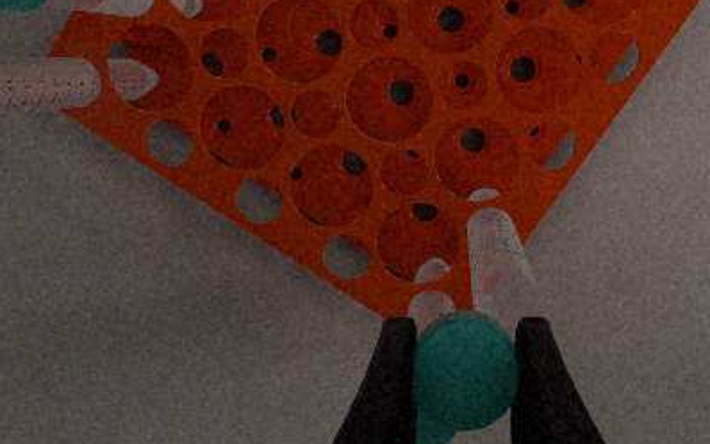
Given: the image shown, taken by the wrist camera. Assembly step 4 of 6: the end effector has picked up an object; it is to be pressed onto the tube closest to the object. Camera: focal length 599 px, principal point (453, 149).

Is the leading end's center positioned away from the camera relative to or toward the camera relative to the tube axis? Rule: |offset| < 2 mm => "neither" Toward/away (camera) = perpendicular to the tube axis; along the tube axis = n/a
neither

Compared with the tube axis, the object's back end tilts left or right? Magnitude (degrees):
right, 1.8°

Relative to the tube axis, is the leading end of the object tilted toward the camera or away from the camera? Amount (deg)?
away, 16.6°

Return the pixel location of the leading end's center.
(464, 363)

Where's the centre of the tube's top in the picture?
(506, 300)

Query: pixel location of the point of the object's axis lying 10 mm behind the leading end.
(465, 374)

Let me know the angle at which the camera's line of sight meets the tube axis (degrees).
23.1°

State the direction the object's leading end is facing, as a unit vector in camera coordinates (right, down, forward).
[0.01, 0.14, 0.99]

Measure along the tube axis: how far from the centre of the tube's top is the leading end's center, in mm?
28 mm

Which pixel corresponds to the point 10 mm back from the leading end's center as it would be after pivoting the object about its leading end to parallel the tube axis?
(465, 390)

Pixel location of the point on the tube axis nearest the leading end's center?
(517, 355)

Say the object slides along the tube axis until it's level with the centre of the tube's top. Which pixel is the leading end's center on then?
(463, 307)
